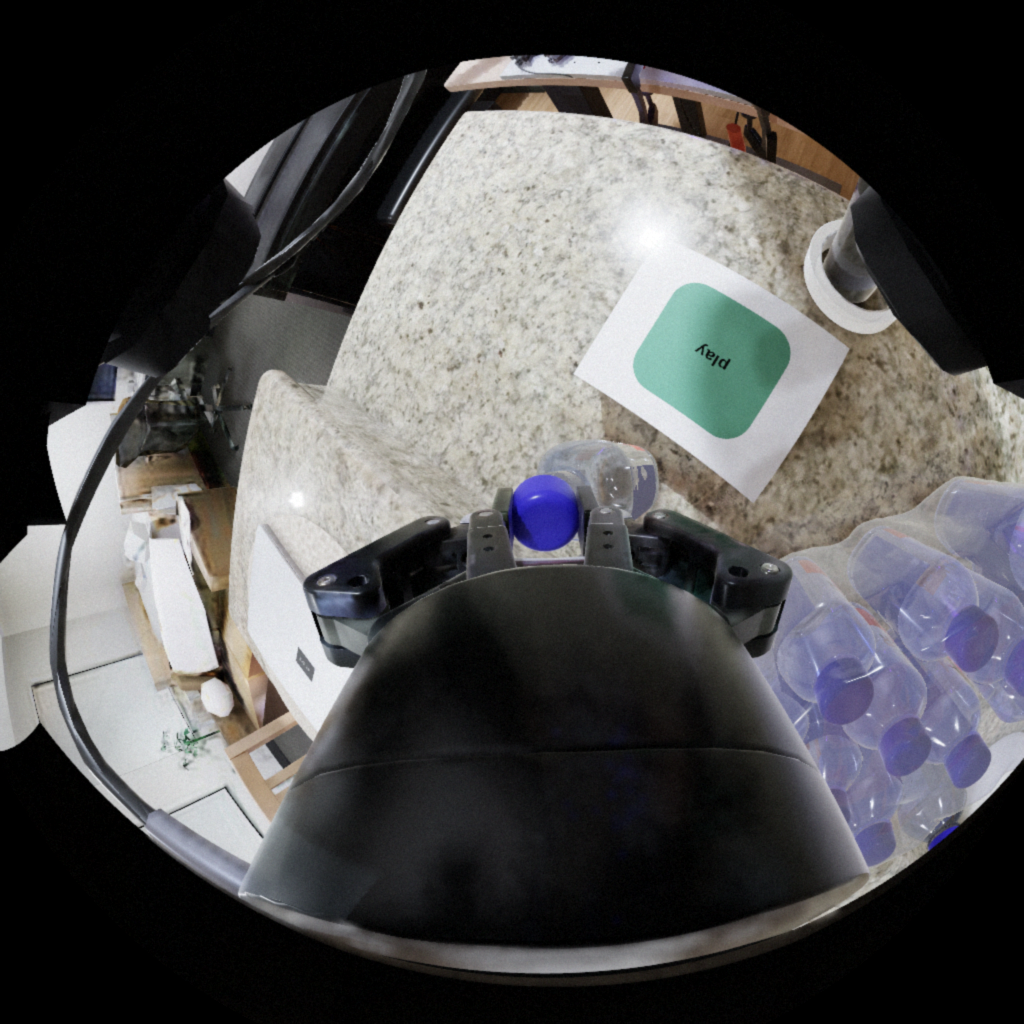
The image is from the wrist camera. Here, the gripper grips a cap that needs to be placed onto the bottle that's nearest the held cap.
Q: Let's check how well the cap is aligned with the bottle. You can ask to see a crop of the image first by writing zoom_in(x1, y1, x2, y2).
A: zoom_in(510, 430, 610, 530)
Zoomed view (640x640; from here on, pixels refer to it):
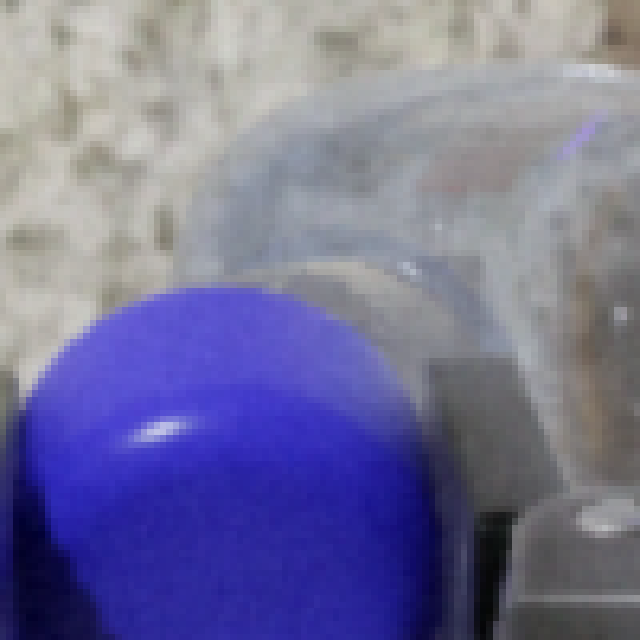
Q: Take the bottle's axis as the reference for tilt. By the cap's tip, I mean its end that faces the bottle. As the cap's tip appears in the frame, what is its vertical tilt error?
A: Tip tilted up
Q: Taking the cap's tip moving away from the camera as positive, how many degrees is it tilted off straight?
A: 19°
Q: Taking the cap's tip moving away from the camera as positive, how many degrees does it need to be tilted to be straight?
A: -19°
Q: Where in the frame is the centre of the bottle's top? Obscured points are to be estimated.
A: (275, 431)
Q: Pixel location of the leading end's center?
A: (218, 475)
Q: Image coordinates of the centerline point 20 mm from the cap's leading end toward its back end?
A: (225, 618)
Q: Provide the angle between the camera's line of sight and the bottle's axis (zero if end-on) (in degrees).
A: 24°
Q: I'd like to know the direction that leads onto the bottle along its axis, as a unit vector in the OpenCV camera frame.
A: [0.48, -0.13, 0.87]
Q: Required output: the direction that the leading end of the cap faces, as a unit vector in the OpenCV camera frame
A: [0.05, -0.49, 0.87]
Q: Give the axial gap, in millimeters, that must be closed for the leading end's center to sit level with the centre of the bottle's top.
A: 11.4 mm
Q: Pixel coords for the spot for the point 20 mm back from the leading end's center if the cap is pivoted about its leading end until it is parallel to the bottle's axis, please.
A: (94, 508)
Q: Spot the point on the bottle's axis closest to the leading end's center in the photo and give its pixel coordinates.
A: (215, 446)
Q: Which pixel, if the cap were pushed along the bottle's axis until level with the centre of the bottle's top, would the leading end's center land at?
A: (278, 460)
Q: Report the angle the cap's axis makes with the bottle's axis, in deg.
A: 33°
